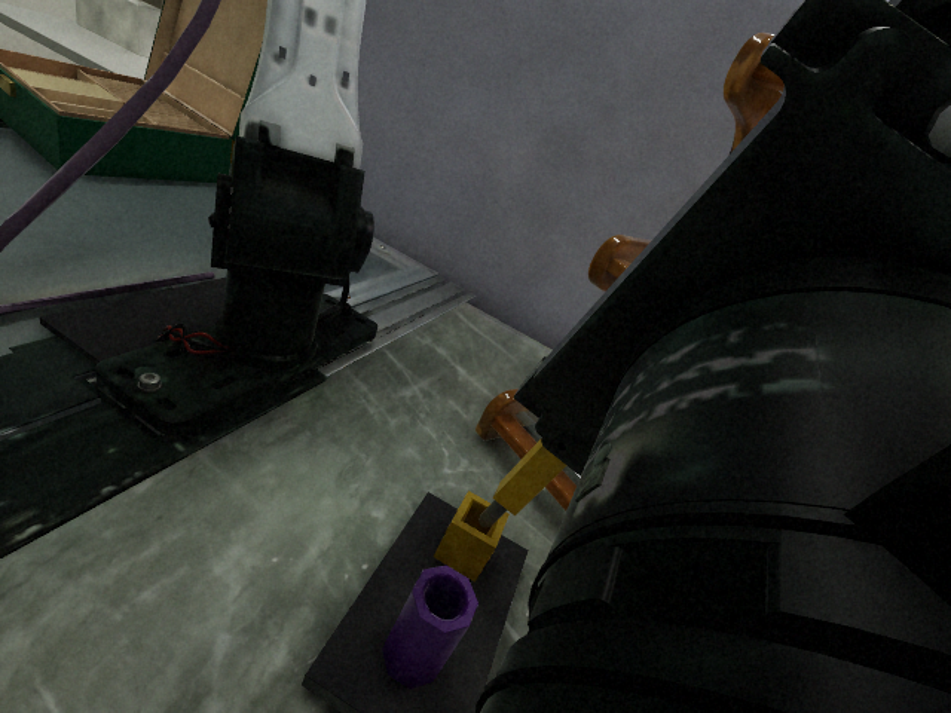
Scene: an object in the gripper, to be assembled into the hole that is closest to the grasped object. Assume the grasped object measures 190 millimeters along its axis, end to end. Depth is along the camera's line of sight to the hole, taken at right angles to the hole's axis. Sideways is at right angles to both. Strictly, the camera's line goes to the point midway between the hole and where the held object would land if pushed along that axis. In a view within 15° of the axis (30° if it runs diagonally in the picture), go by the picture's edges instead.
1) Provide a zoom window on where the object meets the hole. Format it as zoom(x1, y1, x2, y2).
zoom(420, 450, 570, 600)
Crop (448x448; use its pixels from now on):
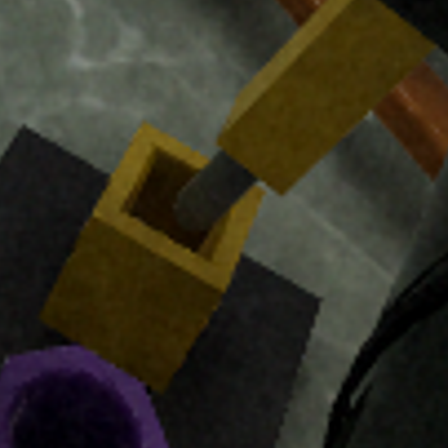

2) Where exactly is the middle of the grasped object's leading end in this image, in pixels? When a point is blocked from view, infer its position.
[187, 218]

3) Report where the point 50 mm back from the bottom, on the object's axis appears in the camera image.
[359, 43]

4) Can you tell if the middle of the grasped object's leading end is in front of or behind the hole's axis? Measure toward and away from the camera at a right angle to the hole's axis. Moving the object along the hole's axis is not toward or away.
In front

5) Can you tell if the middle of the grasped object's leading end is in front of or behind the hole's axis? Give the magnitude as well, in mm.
In front, 5 mm

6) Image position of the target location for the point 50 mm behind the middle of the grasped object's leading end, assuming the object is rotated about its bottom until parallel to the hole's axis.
[301, 16]

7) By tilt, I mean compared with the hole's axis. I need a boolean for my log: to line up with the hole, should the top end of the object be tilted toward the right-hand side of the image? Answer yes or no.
no

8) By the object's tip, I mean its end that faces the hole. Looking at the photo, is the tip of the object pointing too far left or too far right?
It's pointing too far left.

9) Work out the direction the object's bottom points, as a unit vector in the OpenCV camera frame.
[-0.54, 0.71, 0.45]

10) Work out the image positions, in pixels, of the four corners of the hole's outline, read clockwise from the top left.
[156, 147], [237, 194], [209, 259], [123, 209]

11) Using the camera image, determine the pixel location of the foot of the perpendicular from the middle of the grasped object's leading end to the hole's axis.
[186, 193]

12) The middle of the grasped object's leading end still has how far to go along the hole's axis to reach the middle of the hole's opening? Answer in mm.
2 mm

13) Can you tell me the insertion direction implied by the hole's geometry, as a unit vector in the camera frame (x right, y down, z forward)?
[-0.35, 0.80, 0.48]

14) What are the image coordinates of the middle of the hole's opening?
[182, 201]

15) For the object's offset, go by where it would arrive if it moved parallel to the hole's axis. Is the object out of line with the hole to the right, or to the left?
right

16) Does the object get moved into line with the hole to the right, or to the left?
left

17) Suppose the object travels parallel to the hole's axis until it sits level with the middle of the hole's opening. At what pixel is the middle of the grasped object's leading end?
[182, 226]
